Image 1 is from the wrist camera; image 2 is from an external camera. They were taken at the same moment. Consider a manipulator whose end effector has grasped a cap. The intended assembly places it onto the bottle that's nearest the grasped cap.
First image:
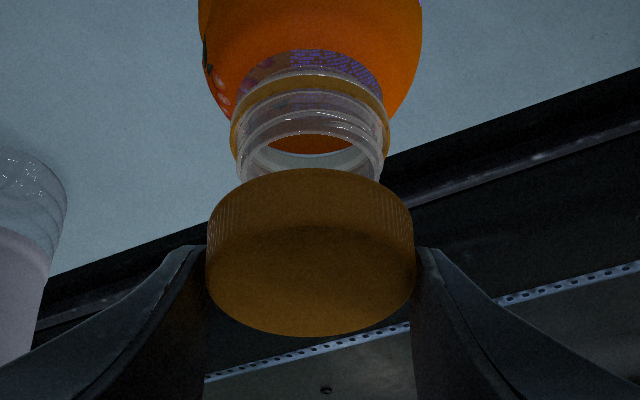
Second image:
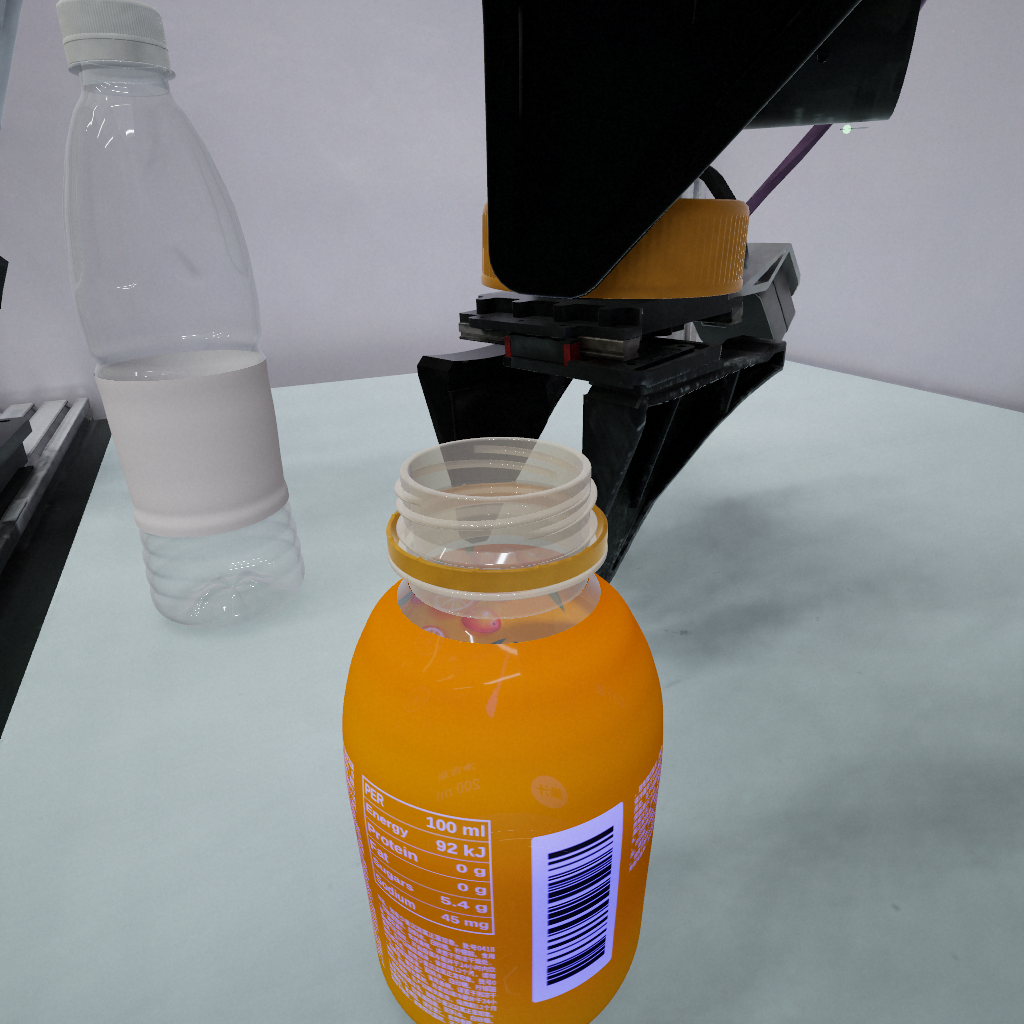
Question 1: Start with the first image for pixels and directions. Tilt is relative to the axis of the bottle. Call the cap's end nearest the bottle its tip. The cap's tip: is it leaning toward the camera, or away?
away
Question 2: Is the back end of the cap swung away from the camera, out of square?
No
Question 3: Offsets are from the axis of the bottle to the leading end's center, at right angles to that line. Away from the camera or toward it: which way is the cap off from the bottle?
toward
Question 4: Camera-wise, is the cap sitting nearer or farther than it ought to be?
nearer
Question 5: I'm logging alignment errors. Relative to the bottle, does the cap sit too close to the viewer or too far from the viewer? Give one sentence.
It sits too close to the viewer.
